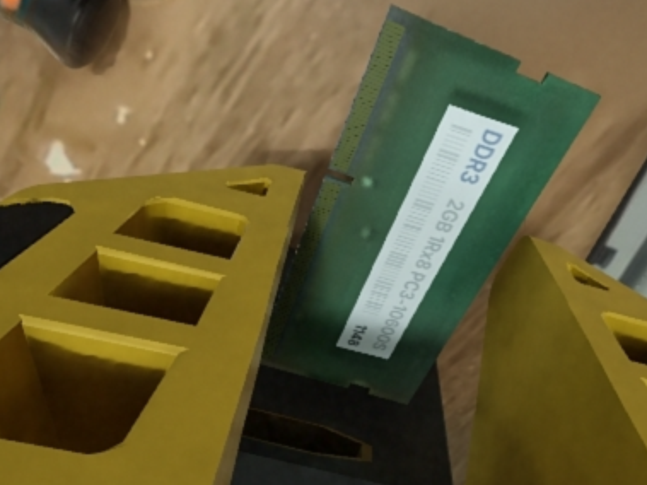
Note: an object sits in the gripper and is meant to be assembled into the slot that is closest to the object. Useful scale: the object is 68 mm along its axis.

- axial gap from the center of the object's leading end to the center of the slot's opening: 9.0 mm

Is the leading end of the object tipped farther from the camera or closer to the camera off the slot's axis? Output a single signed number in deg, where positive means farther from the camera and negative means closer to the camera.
+7
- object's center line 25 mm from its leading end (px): [379, 289]
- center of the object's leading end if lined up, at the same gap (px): [287, 393]
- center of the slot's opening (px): [274, 428]
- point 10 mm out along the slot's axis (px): [288, 389]

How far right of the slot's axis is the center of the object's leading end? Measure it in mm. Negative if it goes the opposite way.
+7.0

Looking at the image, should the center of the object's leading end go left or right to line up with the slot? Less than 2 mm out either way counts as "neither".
left
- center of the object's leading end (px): [332, 382]
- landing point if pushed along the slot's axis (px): [318, 415]

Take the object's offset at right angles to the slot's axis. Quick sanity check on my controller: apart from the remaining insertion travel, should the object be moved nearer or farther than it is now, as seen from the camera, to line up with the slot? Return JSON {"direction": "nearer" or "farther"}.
{"direction": "nearer"}

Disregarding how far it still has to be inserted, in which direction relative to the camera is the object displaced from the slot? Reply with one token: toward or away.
away

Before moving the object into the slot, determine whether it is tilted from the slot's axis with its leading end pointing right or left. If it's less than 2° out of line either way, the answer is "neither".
left

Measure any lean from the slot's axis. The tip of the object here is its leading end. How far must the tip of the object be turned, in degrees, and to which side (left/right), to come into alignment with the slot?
3 degrees, right
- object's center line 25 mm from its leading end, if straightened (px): [377, 276]
